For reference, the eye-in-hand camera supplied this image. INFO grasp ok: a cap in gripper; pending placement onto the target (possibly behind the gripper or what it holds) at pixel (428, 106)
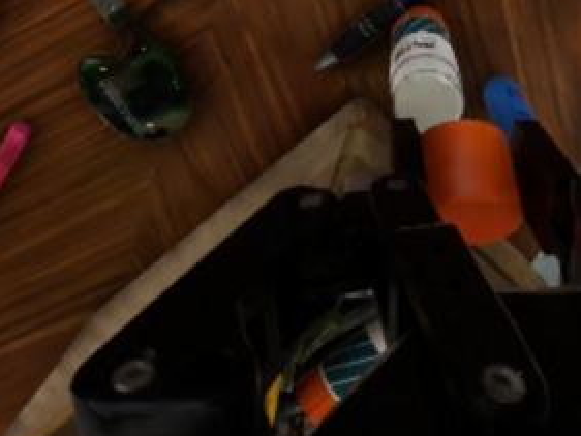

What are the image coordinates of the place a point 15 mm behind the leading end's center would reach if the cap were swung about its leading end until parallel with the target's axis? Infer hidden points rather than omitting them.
(464,170)

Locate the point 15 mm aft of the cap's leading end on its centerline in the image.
(465,191)

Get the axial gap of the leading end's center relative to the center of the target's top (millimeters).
29.2

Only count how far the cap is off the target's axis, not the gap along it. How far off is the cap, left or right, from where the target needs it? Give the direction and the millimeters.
8.0 mm right

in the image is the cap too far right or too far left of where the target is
too far right

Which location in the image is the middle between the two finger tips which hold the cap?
(459,149)

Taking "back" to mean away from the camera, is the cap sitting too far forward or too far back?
too far back

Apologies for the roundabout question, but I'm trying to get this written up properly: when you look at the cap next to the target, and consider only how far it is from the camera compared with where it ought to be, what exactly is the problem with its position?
It's too far from the camera

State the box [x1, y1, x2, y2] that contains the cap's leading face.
[413, 118, 507, 171]

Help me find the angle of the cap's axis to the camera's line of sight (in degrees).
56.3

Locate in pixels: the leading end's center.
(460,146)

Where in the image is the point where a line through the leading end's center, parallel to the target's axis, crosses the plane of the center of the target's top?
(452,109)

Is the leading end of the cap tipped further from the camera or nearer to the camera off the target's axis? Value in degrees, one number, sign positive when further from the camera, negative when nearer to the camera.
-30.0

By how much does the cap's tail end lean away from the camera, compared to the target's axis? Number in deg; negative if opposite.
30.0

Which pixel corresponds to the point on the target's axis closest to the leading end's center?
(432,143)
